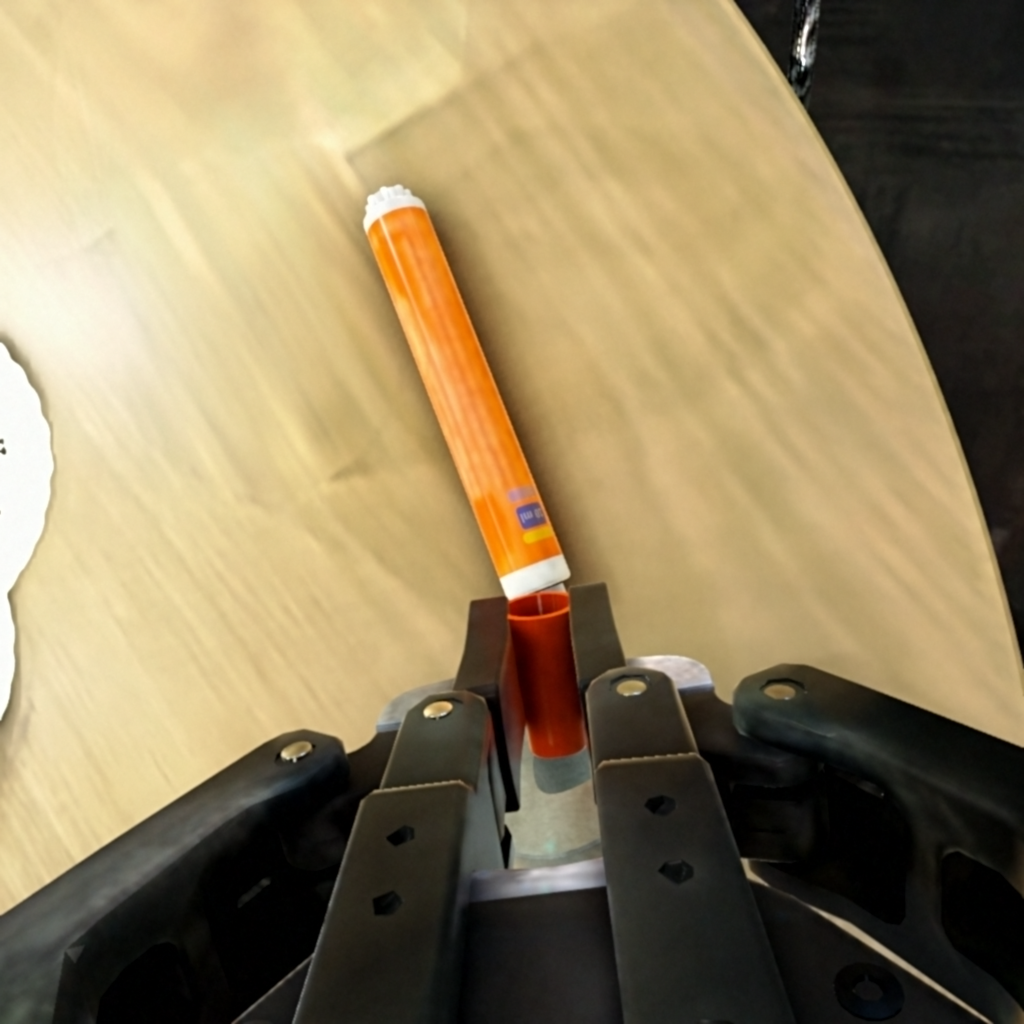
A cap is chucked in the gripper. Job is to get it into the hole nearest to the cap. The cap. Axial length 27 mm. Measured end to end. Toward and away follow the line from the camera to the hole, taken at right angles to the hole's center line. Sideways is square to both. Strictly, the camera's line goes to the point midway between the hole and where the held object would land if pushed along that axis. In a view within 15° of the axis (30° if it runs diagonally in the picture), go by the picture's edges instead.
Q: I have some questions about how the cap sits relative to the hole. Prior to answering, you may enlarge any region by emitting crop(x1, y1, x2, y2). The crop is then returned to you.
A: crop(390, 550, 700, 860)
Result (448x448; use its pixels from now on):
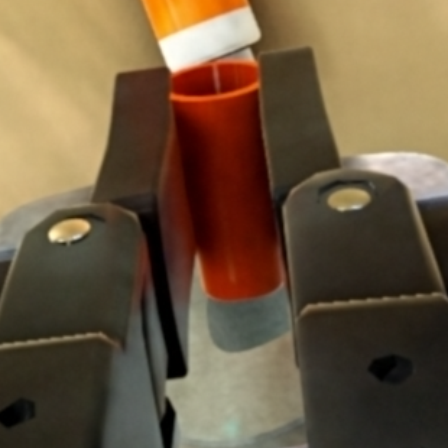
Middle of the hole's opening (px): [258, 298]
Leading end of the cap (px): [244, 281]
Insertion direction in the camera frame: [0.48, 0.76, 0.44]
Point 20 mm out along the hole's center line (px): [185, 197]
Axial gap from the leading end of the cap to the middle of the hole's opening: 5 mm
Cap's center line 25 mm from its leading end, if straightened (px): [148, 148]
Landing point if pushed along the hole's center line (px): [262, 307]
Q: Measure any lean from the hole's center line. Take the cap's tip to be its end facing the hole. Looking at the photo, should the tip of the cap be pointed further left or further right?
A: It should be pointed further right.
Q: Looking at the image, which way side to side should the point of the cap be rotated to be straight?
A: Right
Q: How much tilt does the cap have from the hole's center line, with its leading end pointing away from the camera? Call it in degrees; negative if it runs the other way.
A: -11
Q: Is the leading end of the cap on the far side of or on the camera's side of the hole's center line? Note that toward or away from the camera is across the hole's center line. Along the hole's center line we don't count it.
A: Camera's side
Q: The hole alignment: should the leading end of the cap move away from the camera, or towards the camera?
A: Away
